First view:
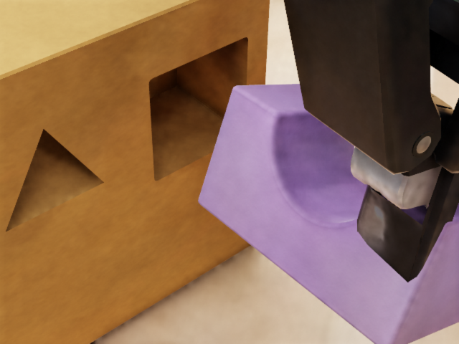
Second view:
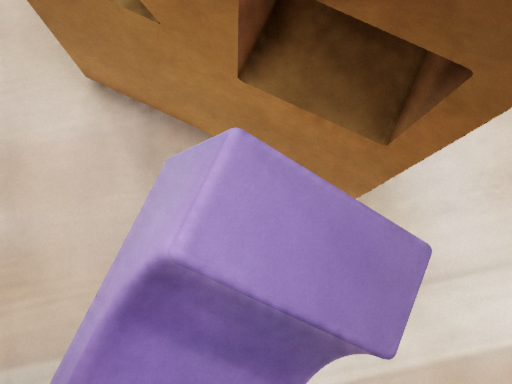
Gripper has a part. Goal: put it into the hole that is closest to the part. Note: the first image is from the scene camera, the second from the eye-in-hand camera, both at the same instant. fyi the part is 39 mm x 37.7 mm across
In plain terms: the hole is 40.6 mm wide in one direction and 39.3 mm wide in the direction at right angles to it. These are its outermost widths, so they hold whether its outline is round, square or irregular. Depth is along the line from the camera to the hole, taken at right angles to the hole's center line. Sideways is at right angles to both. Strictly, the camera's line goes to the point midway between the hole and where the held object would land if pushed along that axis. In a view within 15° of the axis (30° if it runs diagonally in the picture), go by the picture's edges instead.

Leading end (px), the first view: (257, 140)
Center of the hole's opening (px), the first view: (200, 110)
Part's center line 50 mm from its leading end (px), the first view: (380, 225)
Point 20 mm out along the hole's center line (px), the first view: (241, 140)
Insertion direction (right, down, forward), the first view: [-0.65, -0.51, 0.57]
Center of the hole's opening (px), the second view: (328, 76)
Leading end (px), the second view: (284, 194)
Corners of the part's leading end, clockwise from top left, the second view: (167, 155), (236, 121), (438, 246), (309, 233)
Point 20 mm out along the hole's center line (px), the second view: (287, 166)
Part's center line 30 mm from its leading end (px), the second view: (212, 354)
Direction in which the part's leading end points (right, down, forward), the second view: [0.41, -0.89, 0.21]
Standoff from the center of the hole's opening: 2.57 cm
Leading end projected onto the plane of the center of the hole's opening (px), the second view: (338, 74)
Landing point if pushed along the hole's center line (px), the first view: (204, 102)
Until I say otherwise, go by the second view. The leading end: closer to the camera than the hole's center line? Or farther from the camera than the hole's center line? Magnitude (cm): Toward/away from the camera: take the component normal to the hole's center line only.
Closer, 0.24 cm
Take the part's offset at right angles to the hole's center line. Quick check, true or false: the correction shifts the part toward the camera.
False
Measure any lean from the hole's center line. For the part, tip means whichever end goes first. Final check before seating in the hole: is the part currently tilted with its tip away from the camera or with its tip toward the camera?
It is tilted with its tip 2° away from the camera.
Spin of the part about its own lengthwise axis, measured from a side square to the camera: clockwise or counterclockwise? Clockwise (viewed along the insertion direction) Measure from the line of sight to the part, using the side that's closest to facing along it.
Clockwise
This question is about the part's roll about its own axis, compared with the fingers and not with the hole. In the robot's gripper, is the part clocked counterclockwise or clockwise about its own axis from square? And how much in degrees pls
Clockwise, 11°
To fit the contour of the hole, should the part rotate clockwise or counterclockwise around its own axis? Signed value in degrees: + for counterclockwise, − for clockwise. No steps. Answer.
22
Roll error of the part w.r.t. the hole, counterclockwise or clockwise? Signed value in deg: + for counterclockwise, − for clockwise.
-22
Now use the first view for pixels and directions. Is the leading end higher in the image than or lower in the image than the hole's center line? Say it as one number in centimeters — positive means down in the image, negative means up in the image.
-0.27
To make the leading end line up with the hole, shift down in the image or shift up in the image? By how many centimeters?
Down, 0.27 cm
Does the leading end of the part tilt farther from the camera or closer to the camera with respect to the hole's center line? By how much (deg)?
Farther, 1°
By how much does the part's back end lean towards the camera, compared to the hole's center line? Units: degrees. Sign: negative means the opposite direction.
1
